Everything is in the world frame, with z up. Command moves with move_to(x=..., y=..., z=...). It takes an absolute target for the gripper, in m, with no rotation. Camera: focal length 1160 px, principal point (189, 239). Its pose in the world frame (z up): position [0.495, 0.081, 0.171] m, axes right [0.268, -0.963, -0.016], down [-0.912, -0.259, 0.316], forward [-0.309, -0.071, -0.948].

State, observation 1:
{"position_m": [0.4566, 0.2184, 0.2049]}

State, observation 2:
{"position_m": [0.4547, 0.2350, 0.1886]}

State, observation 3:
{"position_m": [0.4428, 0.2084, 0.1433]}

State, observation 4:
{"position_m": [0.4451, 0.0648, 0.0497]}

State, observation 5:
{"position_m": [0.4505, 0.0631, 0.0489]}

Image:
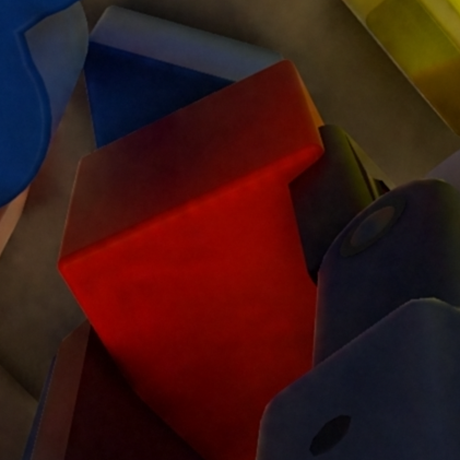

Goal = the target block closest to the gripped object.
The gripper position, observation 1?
[0.4566, 0.2184, 0.2049]
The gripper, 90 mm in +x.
move_to(x=0.5405, y=0.0631, z=0.0489)
